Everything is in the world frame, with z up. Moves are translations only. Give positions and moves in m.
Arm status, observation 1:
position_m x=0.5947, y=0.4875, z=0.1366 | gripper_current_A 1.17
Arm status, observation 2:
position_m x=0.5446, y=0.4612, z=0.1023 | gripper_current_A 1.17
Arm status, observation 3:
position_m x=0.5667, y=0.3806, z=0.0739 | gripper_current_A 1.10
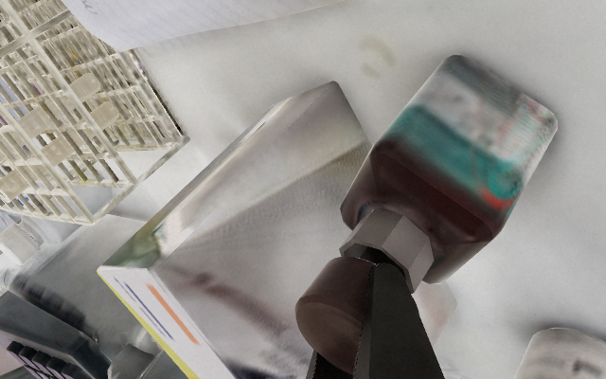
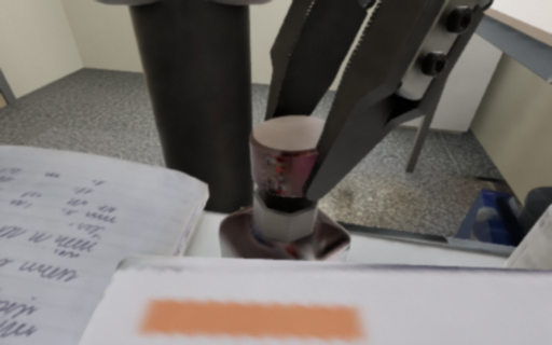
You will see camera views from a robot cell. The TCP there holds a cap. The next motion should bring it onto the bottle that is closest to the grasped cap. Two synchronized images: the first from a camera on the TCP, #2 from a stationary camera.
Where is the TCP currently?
x=0.5667, y=0.3806, z=0.0739

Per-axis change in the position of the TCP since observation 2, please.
x=0.0221, y=-0.0806, z=-0.0284

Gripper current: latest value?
1.10 A
